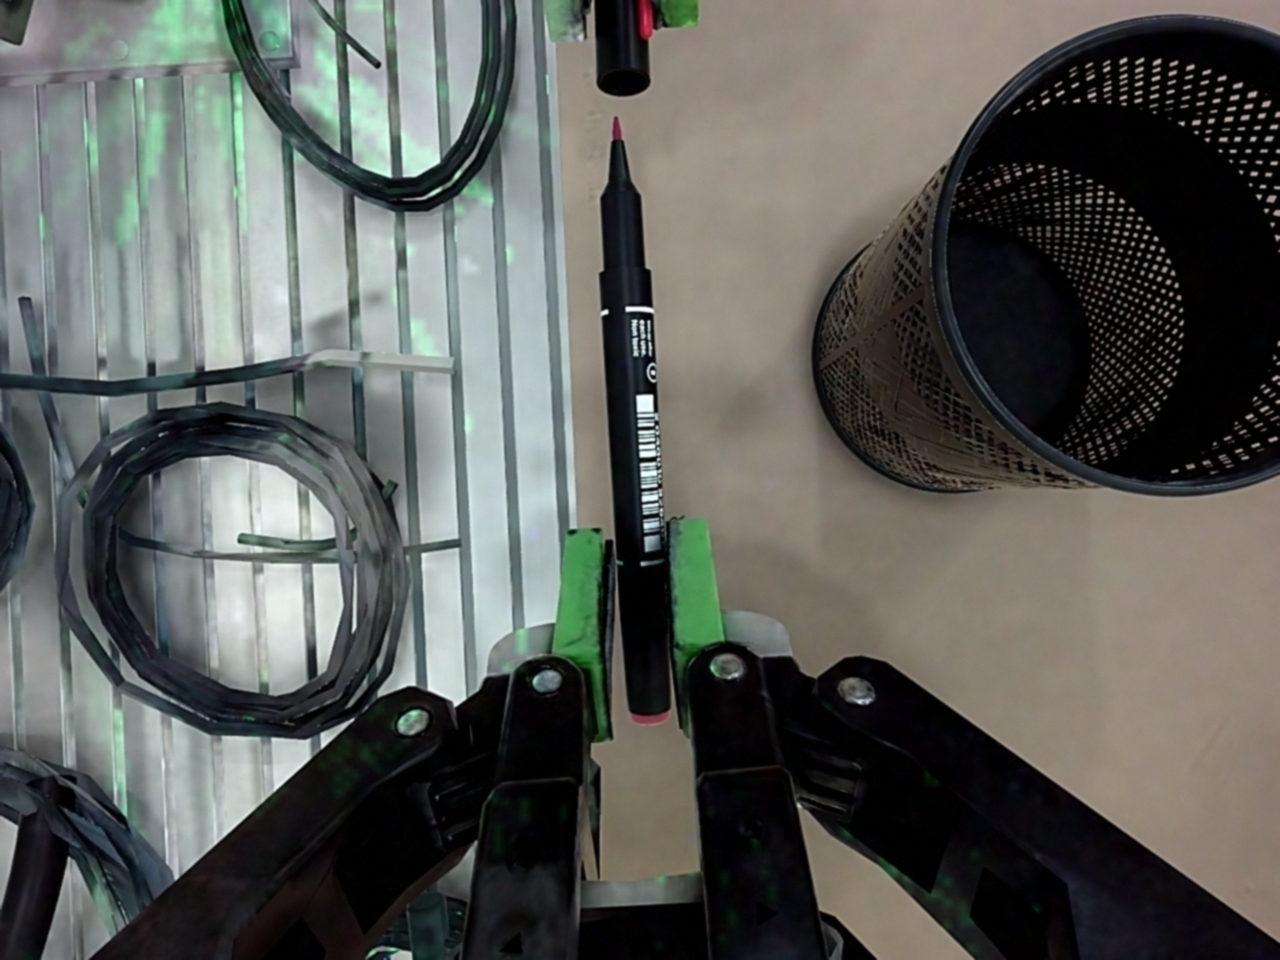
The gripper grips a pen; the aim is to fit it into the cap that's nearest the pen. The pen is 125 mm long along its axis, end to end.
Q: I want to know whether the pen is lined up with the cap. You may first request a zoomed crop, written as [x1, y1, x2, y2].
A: [440, 40, 710, 310]
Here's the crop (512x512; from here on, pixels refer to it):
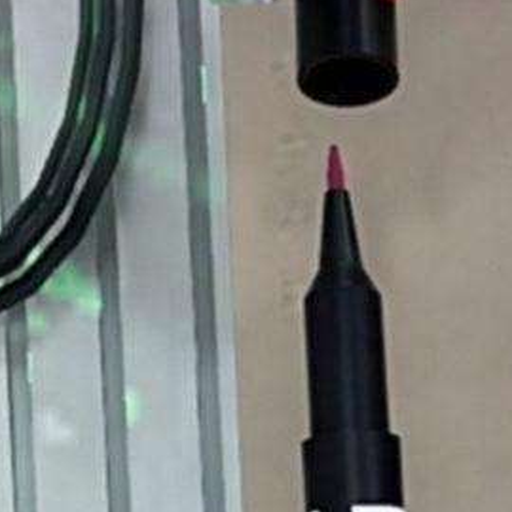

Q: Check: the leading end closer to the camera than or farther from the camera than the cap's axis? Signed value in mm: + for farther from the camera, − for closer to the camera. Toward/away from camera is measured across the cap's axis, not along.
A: 1.9

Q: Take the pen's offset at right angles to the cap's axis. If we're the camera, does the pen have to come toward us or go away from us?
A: toward us

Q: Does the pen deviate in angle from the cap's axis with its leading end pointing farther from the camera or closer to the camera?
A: Closer

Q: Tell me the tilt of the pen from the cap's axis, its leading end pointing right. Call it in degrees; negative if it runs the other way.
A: -1

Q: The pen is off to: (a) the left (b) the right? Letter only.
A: a

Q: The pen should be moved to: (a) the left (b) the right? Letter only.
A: b
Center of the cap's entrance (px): (348,81)
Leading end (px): (333,144)
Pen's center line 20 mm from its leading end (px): (344,337)
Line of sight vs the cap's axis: 62°
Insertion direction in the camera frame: [-0.04, -1.00, 0.00]
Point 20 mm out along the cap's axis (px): (355,272)
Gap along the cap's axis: 5.6 mm
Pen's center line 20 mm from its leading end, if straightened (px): (340,332)
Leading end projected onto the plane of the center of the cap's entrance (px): (331,91)
